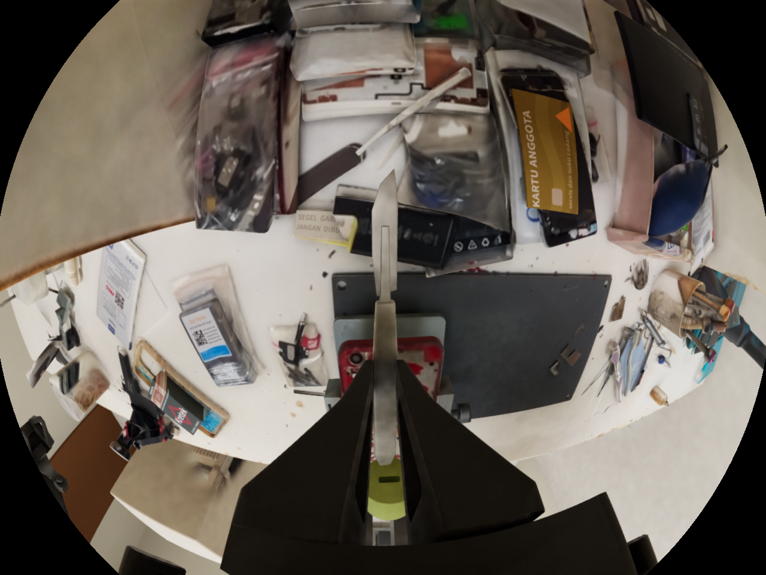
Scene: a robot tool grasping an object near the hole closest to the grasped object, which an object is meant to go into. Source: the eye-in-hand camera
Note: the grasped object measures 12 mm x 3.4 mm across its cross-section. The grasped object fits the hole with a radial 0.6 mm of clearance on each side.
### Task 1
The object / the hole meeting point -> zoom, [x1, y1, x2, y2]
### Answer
[340, 410, 440, 510]
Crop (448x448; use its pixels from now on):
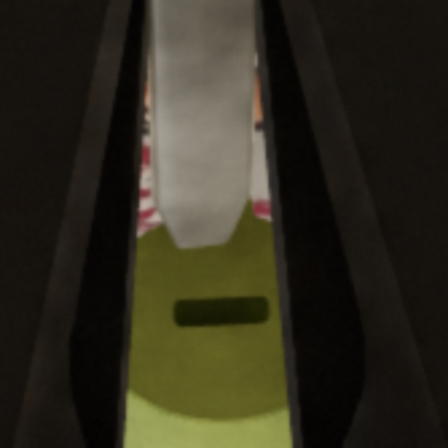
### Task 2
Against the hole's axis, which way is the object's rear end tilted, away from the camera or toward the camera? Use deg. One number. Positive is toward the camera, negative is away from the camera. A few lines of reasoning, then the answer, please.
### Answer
If it were straight, the object would be seen about 33° from end-on
It's seen about 33° from end-on
Its rear end leans 33 - 33 = 0°
So: 0
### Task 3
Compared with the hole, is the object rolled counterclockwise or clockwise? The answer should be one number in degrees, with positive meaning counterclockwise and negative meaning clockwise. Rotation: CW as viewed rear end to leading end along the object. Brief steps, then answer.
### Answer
Across its leading end, its midline runs from (173, 242) to (229, 235)
Matched to the hole, that would run from (172, 240) to (230, 238)
So it's rolled about 7° counterclockwise
So: 7
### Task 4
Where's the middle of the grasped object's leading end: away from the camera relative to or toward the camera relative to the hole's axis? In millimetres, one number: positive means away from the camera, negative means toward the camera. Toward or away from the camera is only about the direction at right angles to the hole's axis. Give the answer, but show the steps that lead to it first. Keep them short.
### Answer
Leading end at (201, 239), hole at (221, 311)
Gap along the axis ≈ 19.9 mm
Pushed straight in, it lands at (202, 311)
Its miss has a component of 0.5 px away from the camera
Scale that way ≈ 5.86 px/mm
Offset = 0.5 / 5.86 = 0.1 mm
So: 0.1
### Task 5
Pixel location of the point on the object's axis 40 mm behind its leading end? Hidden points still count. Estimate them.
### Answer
(201, 36)
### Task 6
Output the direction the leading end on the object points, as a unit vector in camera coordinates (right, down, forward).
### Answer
[0.00, 0.94, 0.33]
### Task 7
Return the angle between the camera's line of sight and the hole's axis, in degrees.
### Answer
29°
